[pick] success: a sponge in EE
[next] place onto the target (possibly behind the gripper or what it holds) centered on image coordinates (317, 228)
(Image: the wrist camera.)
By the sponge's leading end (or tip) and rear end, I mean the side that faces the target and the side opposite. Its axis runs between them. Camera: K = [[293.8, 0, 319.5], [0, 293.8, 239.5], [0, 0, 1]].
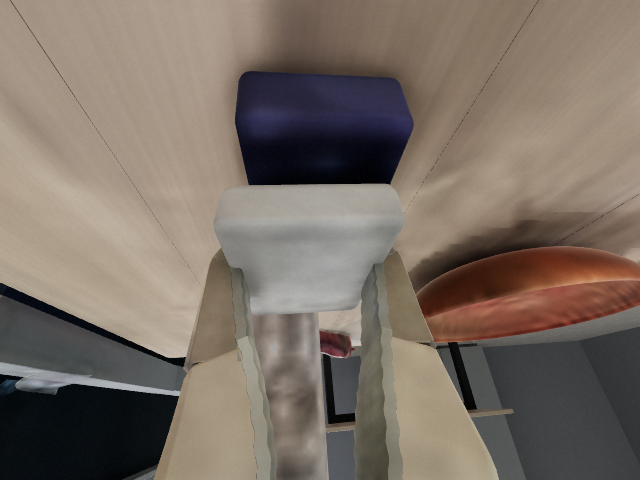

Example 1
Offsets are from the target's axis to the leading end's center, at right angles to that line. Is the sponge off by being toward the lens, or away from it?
Toward the lens, 5 mm.
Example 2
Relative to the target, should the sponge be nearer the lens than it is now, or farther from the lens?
Farther
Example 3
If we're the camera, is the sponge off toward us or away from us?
toward us
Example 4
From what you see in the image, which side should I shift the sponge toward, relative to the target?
The right
